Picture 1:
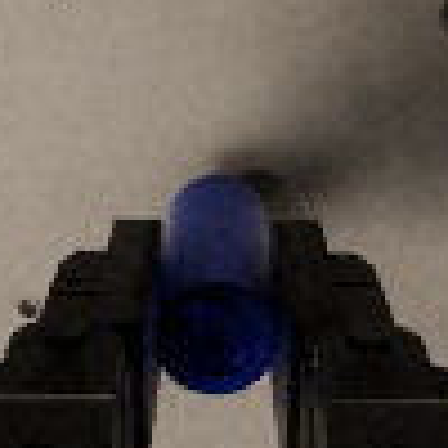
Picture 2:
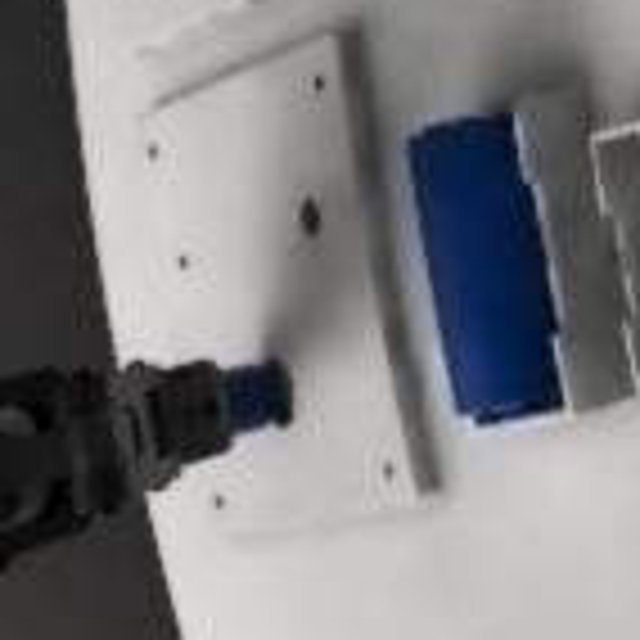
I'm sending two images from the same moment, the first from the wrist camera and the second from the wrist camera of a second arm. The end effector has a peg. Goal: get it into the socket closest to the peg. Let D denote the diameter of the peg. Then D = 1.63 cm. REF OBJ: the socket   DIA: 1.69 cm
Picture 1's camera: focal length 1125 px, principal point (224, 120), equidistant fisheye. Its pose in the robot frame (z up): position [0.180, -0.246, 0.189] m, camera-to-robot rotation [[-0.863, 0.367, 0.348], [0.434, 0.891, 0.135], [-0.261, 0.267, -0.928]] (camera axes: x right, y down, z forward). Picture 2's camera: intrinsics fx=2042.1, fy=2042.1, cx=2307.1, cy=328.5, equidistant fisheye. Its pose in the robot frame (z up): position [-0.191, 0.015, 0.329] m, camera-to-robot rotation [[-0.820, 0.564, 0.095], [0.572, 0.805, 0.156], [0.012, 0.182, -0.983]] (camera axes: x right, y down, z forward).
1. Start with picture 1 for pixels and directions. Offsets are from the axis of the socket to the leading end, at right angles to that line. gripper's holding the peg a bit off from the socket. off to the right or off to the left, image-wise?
to the left

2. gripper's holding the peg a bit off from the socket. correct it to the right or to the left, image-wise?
to the right

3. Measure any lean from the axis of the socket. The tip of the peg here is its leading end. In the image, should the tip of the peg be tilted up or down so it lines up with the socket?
up

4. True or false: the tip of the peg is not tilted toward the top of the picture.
True

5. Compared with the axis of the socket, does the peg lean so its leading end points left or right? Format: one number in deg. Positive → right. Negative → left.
-15

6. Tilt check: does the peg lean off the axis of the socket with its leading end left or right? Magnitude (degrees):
15° left
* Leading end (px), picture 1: (217, 219)
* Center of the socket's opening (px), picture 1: (262, 219)
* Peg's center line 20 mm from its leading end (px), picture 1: (216, 261)
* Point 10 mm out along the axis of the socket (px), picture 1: (248, 241)
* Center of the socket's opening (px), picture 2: (276, 392)
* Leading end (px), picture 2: (254, 396)
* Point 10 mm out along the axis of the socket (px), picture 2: (247, 401)
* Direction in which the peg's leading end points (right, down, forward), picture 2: [-0.26, -0.10, 0.96]
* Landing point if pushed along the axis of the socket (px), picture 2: (263, 394)
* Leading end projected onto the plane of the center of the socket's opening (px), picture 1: (221, 213)

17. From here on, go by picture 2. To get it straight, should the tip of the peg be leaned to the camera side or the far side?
Lean it 15° to the camera side.
